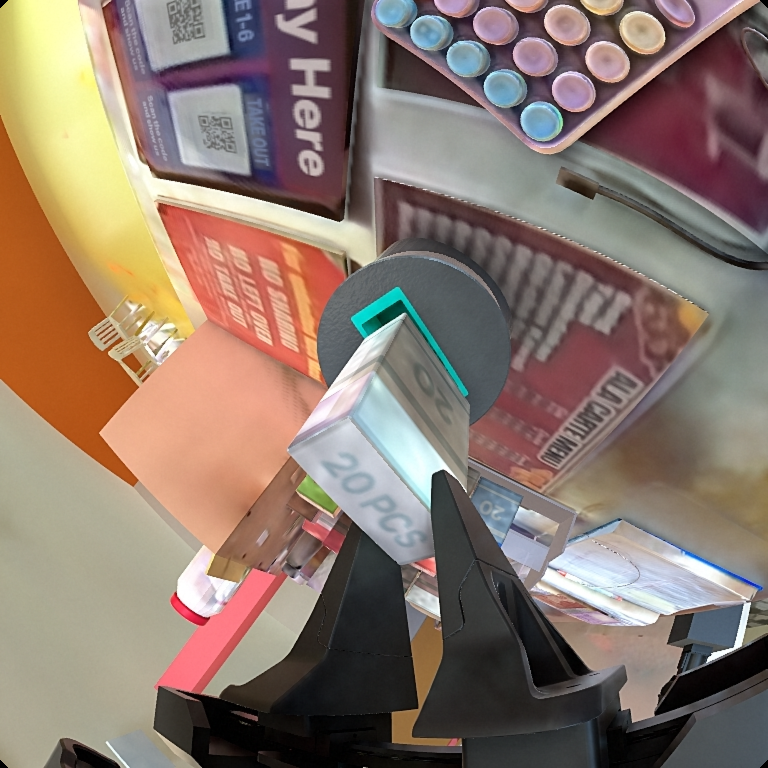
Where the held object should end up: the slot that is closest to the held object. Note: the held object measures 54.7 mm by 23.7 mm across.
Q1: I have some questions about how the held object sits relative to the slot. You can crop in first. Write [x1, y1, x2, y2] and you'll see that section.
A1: [200, 140, 550, 490]
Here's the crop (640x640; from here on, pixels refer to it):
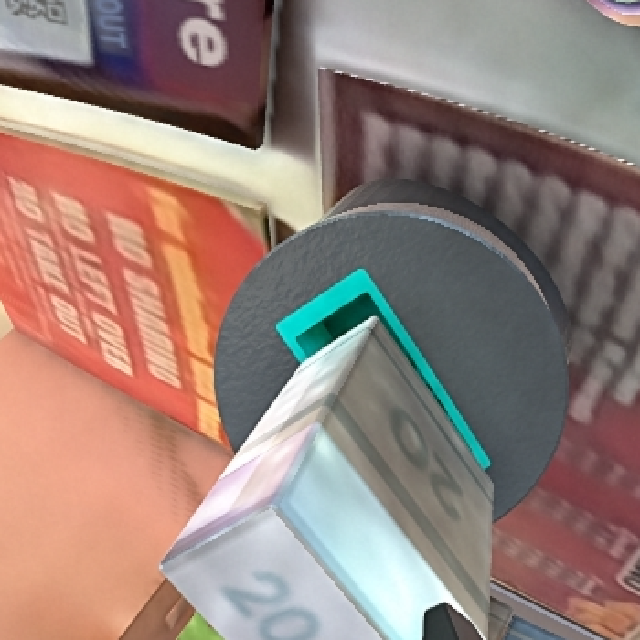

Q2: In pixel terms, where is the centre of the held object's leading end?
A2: [399, 425]

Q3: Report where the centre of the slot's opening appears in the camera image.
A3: [385, 395]

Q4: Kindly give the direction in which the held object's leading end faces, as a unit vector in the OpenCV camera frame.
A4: [0.21, -0.46, 0.86]

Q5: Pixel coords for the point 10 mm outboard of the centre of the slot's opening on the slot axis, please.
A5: [380, 407]

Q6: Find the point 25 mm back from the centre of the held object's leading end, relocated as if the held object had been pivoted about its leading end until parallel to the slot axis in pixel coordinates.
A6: [386, 467]

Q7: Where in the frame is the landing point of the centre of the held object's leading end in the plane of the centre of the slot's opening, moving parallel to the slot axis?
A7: [409, 393]

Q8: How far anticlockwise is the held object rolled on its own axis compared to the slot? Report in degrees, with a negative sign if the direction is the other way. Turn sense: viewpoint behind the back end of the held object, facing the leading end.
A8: 1

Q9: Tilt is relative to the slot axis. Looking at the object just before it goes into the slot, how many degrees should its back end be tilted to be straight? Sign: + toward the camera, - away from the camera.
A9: +3°

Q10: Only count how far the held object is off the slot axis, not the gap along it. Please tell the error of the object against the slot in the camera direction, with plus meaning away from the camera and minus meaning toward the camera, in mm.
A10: -3.3 mm

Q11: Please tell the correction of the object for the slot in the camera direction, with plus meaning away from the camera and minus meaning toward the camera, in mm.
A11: +3.3 mm

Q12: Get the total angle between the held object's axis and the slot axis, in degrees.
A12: 3
